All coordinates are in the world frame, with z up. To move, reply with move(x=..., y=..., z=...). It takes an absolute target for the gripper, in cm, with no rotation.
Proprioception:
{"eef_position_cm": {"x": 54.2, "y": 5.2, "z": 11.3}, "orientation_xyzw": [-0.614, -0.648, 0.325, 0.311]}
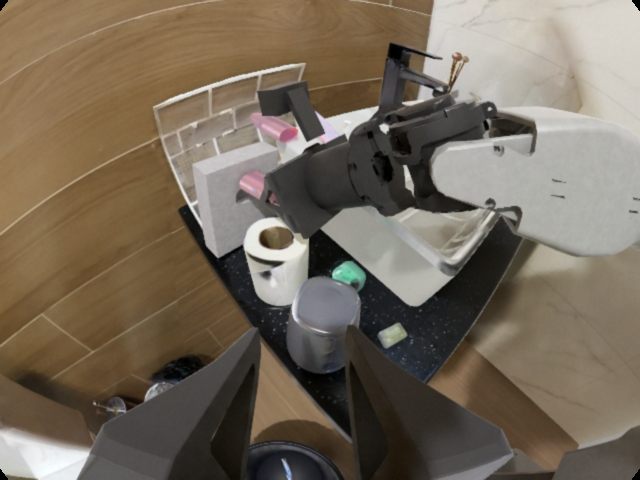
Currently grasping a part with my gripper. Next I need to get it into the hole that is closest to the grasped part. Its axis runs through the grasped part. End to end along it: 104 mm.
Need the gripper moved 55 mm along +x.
move(x=59.7, y=5.2, z=11.3)
